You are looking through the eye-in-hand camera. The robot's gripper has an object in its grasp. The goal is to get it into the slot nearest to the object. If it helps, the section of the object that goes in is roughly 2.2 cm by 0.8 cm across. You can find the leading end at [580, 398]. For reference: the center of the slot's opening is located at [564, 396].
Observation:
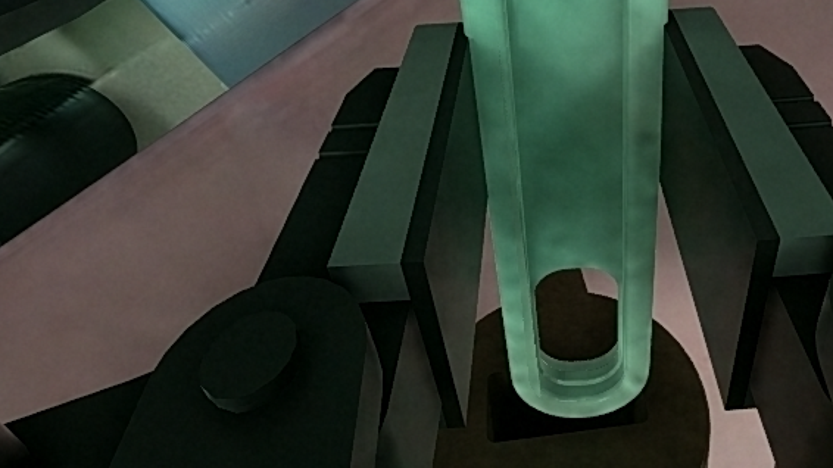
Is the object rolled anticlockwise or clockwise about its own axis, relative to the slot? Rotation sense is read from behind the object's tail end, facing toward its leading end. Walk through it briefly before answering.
Across its leading end, its midline runs from [546, 400] to [614, 395]
Matched to the slot, that would run from [546, 402] to [614, 393]
So it's rolled about 4° clockwise
=> clockwise

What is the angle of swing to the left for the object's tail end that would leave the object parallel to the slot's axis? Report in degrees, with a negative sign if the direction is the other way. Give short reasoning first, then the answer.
Leading end at [580, 398]
50 mm back along its center line: [569, 135]
If it were straight, that would be at [571, 131]
The difference has a component of 2.5 px to the left
At about 7.62 px/mm, that's 2.5 / 7.62 = 0.3 mm
Its tail end leans asin(0.3 / 50) = 0° that way
=> 0

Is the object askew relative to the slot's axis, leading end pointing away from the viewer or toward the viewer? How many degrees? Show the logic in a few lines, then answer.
Leading end at [580, 398]
50 mm back along its center line: [569, 135]
If it were straight, that would be at [571, 131]
The difference has a component of 3.8 px toward the viewer
At about 3.89 px/mm, that's 3.8 / 3.89 = 1.0 mm
Its tail end leans asin(1.0 / 50) = 1° that way, so its leading end points away from the viewer
=> away, 1 degree

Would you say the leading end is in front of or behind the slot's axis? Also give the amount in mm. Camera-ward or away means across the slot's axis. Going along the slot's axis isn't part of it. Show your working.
Leading end at [580, 398], slot at [564, 396]
Gap along the axis ≈ 2.5 mm
Pushed straight in, it lands at [581, 408]
Its miss has a component of 12.6 px toward the viewer
Scale that way ≈ 5.64 px/mm
Offset = 12.6 / 5.64 = 2.2 mm
=> in front, 2.2 mm
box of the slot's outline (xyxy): [486, 355, 650, 443]
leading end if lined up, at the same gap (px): [564, 386]
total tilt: 1 degree
